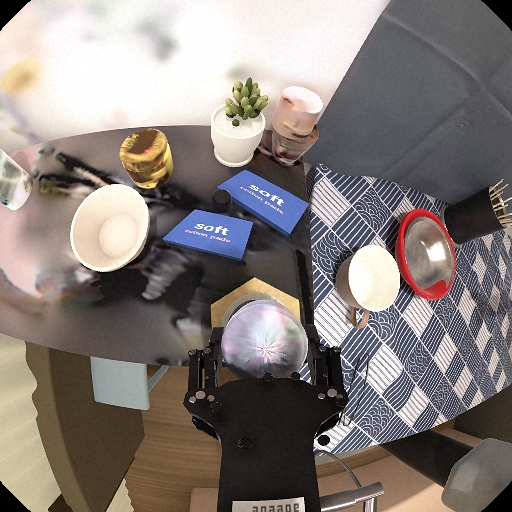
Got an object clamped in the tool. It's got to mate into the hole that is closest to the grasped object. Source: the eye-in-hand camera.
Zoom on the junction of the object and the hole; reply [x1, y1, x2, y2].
[200, 260, 330, 390]
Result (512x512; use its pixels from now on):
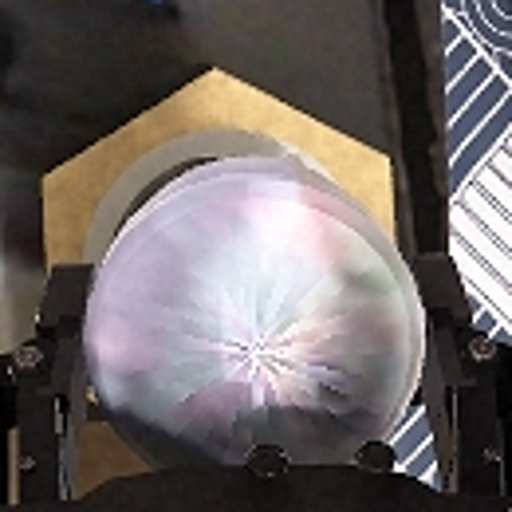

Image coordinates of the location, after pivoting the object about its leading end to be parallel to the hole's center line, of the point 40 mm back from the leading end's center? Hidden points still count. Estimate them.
(293, 311)

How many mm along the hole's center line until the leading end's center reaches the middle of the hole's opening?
Unclear when looking along the axis: probably 31 to 56 mm. A look from the side would help.

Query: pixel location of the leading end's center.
(251, 287)

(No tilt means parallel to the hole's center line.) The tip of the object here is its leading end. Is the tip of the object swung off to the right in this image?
Yes.

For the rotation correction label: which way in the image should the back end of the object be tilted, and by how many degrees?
Right, 10°

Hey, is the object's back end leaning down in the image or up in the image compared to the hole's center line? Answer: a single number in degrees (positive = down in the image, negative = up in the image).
7

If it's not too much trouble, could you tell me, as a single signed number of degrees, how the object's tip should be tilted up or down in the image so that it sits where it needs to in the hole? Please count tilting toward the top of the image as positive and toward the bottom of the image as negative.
-7°

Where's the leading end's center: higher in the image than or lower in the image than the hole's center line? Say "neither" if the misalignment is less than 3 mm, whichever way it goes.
neither

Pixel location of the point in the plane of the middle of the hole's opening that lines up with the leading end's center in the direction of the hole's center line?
(225, 272)

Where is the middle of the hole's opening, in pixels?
(227, 271)

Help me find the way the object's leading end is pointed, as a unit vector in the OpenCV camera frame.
[0.02, 0.10, 0.99]

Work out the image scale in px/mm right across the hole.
3.8

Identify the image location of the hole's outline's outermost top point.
(227, 153)
